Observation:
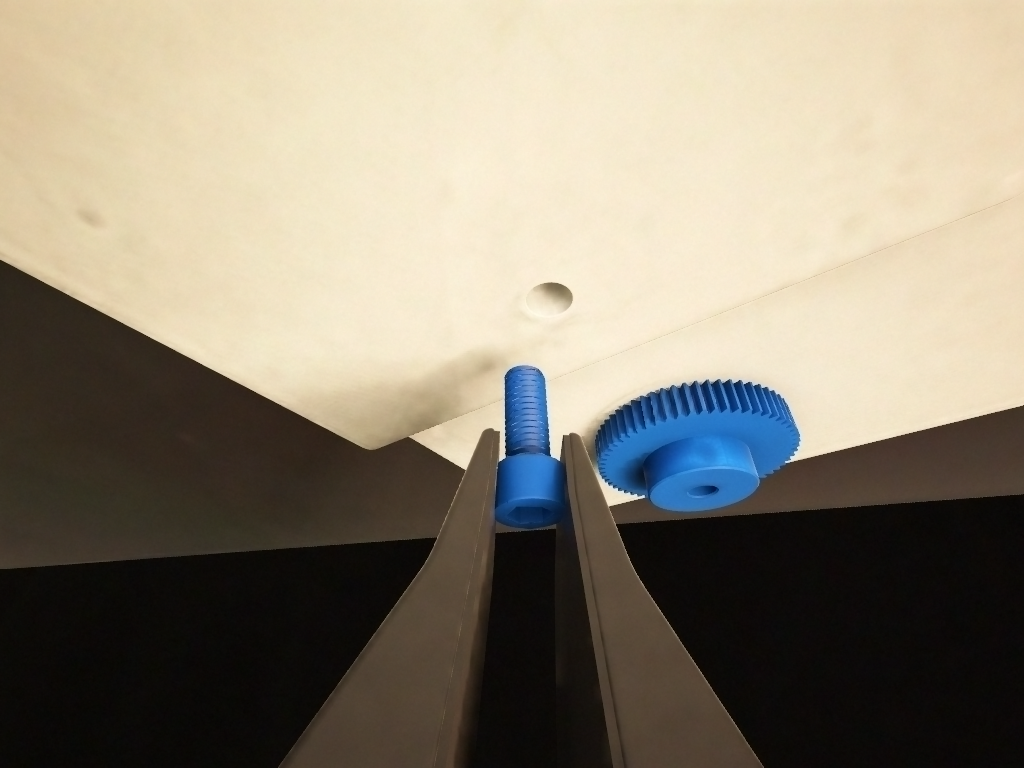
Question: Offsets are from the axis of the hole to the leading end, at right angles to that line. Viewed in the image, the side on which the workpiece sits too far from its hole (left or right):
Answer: Left
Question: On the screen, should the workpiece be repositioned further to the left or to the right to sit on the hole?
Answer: It should be repositioned further to the right.
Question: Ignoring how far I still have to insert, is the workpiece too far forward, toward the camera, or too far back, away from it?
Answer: It's too far back.
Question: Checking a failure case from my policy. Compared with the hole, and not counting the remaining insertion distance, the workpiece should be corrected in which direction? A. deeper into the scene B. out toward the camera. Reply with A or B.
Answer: B
